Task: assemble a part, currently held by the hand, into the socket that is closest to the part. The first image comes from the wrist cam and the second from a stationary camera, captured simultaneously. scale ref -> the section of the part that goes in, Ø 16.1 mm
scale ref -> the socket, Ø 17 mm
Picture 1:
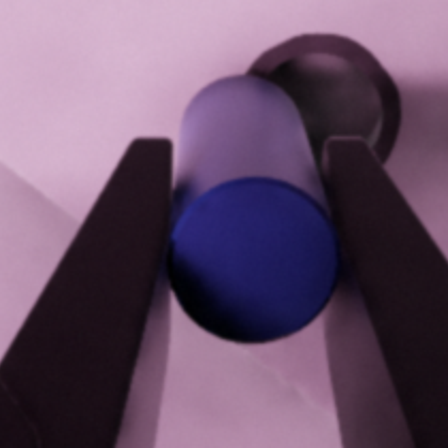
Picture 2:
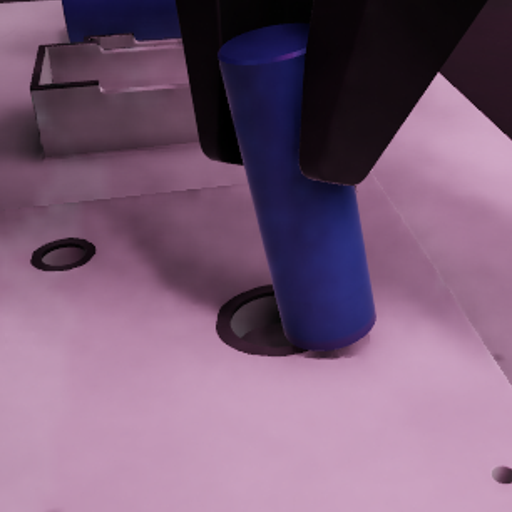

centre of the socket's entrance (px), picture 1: [317, 116]
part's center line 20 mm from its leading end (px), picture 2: [309, 223]
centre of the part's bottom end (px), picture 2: [330, 323]
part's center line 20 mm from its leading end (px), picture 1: [245, 175]
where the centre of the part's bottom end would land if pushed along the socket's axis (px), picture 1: [242, 130]
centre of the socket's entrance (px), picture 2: [278, 317]
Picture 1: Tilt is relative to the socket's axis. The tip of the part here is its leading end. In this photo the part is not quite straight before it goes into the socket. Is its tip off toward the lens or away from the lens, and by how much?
Away from the lens, 7°
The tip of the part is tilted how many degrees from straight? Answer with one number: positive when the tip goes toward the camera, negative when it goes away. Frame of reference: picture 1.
-7°
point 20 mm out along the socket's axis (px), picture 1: [311, 171]
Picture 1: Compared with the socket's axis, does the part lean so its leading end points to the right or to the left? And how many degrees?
left, 6°
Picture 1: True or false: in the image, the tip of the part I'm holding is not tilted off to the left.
False
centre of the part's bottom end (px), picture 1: [241, 134]
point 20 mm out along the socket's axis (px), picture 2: [273, 218]
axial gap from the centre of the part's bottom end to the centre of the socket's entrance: 2 mm
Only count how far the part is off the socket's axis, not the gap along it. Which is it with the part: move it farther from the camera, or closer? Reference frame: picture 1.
Move it closer to the camera, 4 mm.
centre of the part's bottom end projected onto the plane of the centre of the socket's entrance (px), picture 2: [330, 331]
